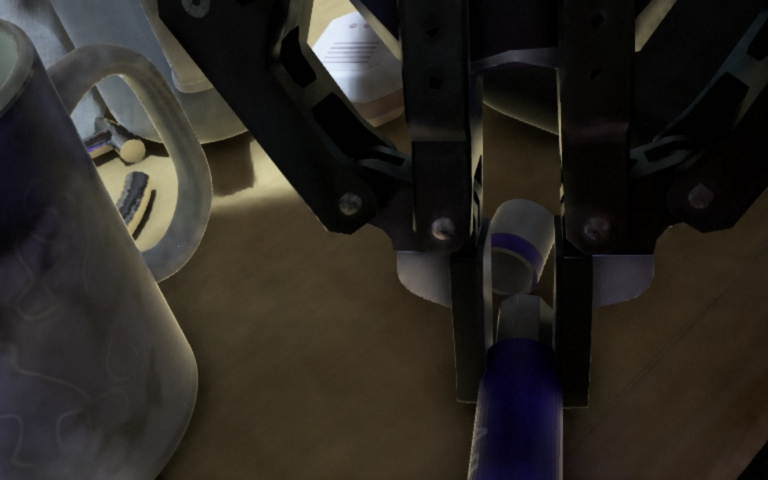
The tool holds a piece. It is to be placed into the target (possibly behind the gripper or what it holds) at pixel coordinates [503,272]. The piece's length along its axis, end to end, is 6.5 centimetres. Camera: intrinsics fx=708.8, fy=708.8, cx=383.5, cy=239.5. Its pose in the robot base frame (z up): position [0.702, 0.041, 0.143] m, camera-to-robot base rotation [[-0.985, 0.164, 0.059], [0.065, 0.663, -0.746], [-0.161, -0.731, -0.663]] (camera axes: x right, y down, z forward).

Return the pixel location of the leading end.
[525, 313]
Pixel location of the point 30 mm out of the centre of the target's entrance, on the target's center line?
[463, 361]
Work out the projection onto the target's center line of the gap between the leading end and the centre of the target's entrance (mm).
10.1 mm
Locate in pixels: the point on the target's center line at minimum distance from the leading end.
[491, 300]
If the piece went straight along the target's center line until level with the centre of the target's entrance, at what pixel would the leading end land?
[536, 285]
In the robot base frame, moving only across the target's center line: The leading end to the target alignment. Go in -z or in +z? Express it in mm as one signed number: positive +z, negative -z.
2.2
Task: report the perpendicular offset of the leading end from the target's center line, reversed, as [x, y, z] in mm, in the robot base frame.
[7.6, -4.2, 2.2]
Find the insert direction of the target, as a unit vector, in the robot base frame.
[-0.49, -0.87, 0.00]
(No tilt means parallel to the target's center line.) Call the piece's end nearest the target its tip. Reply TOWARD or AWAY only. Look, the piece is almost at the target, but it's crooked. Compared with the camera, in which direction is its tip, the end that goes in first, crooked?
AWAY
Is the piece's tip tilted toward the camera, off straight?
No.
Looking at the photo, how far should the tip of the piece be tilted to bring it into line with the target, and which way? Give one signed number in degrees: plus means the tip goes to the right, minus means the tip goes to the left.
11°
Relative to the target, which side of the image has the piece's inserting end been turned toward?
Left
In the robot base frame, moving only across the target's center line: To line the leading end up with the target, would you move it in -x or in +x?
+x
